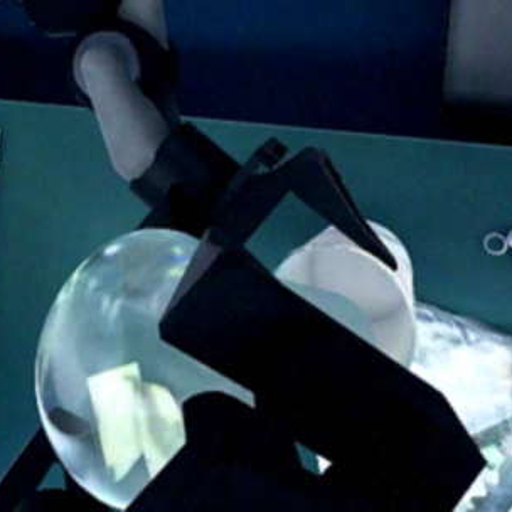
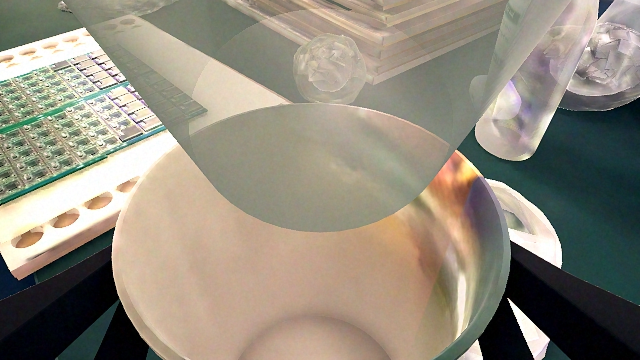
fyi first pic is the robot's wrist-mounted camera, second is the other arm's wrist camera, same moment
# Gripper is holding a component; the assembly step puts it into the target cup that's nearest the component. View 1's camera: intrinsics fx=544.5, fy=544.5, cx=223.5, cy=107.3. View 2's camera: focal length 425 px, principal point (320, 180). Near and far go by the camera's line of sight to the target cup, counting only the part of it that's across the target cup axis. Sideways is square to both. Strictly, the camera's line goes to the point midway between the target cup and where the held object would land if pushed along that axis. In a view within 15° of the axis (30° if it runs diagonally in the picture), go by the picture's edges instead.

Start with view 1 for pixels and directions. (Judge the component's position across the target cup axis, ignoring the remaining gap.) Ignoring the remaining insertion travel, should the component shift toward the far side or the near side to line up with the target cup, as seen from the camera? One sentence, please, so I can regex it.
It should shift toward the near side.
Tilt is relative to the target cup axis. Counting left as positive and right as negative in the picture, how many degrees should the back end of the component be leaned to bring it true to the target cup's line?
-22°
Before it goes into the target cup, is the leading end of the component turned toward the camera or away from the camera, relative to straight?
away
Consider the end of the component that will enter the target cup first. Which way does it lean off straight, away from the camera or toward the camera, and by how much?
Away from the camera, 7°
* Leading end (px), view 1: (327, 345)
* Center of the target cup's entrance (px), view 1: (332, 322)
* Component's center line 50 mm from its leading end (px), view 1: (276, 349)
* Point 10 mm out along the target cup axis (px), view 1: (329, 328)
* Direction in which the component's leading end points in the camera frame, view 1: [0.59, 0.30, 0.75]
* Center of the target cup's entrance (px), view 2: (312, 204)
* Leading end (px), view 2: (320, 106)
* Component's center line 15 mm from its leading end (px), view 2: (319, 54)
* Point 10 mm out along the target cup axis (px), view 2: (312, 172)
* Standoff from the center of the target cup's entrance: 25 mm
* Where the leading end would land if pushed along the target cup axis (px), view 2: (320, 195)
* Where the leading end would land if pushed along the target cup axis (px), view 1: (335, 329)
